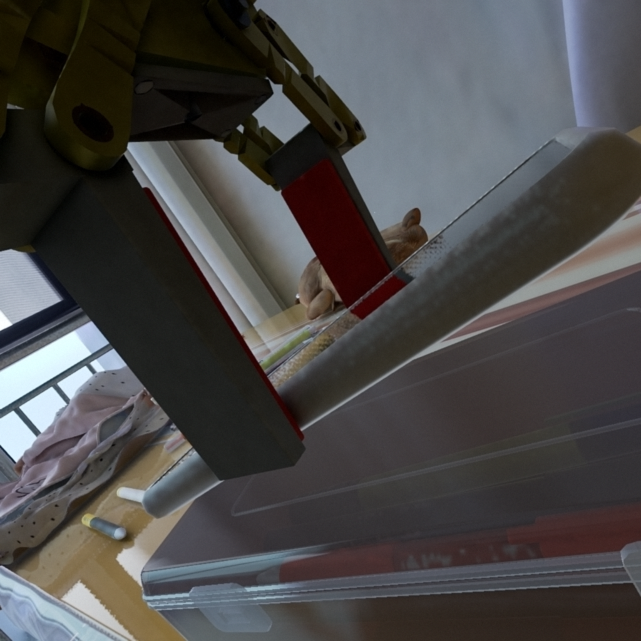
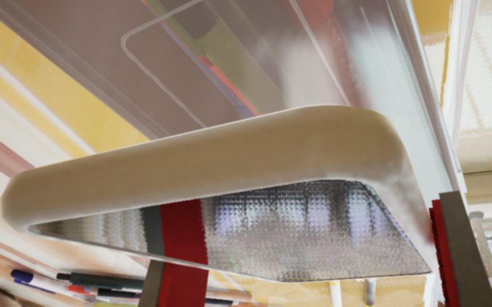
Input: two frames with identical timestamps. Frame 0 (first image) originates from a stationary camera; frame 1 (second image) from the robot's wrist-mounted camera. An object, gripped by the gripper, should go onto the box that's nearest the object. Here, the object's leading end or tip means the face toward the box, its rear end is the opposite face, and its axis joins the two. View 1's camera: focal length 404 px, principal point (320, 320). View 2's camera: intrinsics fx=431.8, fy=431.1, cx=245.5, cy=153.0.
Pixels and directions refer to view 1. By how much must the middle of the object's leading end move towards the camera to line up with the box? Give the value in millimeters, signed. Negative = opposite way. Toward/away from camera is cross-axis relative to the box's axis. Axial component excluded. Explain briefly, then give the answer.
View 1: leading end at (345, 365), box at (405, 420)
View 2: leading end at (299, 224), box at (299, 151)
Let g be the gap along the axis, d the offset away from view 1's camera, and s the offset to the right in view 1
s ≈ -5.6 mm
In view 1 it looks 21.7 mm out along the axis: 0.88 g + 0.48 d + 0.01 s = 21.7
In view 2 it looks -1.6 mm across the axis (right is positive): -0.63 d - 0.78 s = -1.6
Solving: g = 19.6 mm, d = 9.5 mm
Final answer: 9.5

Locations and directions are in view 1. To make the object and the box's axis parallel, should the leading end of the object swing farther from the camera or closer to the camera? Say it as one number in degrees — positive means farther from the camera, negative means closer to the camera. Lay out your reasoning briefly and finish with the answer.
If it were straight, the object would be seen about 72° from end-on
It's seen about 82° from end-on
Its rear end leans 82 - 72 = 10° farther from the camera, so its leading end points closer to the camera
Final answer: 10

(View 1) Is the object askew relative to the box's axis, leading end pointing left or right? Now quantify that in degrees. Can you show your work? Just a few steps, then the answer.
Leading end at (345, 365)
10 mm back along its center line: (322, 339)
If it were straight, that would be at (326, 337)
The difference has a component of 4.8 px left
At about 3.48 px/mm, that's 4.8 / 3.48 = 1.4 mm
Its rear end leans asin(1.4 / 10) = 8° that way, so its leading end points right
Final answer: right, 8°

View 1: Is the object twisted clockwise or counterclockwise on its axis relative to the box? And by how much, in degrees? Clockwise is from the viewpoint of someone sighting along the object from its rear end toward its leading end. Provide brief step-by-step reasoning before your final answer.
Across its leading end, its midline runs from (220, 455) to (621, 166)
Matched to the box, that would run from (213, 463) to (616, 165)
So it's rolled about 3° clockwise
Final answer: clockwise, 3°
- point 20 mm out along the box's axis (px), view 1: (367, 362)
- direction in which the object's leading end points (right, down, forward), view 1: [0.66, 0.75, 0.02]
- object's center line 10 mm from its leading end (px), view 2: (301, 258)
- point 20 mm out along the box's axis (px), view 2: (303, 209)
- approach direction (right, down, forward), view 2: [0.01, -0.83, 0.56]
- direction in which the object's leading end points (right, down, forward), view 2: [-0.02, -0.93, 0.37]
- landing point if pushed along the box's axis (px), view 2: (296, 170)
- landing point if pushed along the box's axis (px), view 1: (380, 418)

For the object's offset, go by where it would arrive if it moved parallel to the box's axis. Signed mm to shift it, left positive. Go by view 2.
-1.5 mm

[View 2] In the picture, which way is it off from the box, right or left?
left
